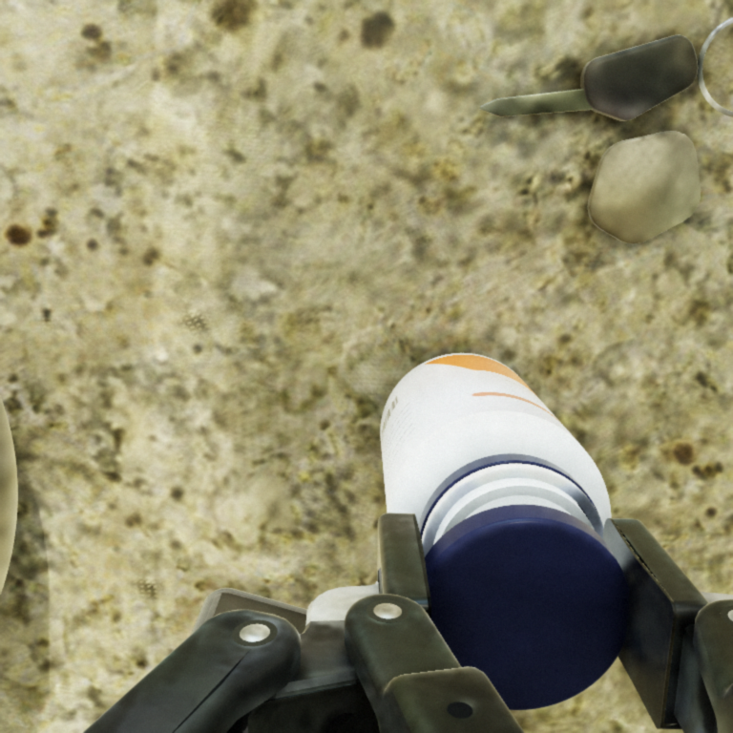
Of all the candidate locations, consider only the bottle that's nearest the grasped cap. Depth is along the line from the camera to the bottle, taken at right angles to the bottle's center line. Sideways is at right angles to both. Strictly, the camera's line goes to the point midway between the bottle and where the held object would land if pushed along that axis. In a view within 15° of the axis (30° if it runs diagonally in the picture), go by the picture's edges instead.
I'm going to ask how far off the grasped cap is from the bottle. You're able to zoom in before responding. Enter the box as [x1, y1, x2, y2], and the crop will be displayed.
[353, 353, 733, 733]
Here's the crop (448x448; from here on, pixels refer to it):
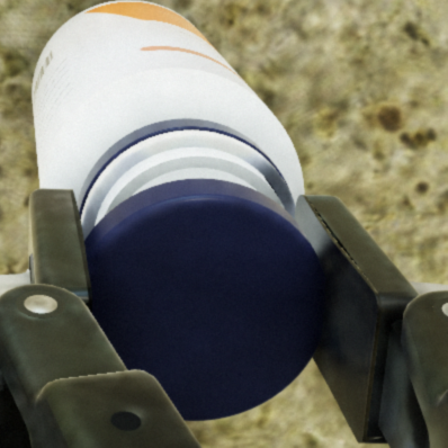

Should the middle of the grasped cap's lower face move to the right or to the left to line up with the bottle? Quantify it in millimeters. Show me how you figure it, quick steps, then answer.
Leading end at (193, 291), bottle at (194, 249)
Gap along the axis ≈ 13.0 mm
Pushed straight on, it lands at (179, 255)
Its miss has a component of 16.5 px to the left
Scale that way ≈ 5.97 px/mm
Offset = 16.5 / 5.97 = 2.8 mm
Answer: 2.8 mm right

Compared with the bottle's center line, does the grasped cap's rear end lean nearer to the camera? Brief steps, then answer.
If it were straight, the grasped cap would be seen about 28° from end-on
It's seen about 33° from end-on
Its rear end leans 33 - 28 = 5° further from the camera, so its leading end points nearer to the camera
Answer: no
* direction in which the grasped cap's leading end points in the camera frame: [-0.01, -0.27, 0.96]
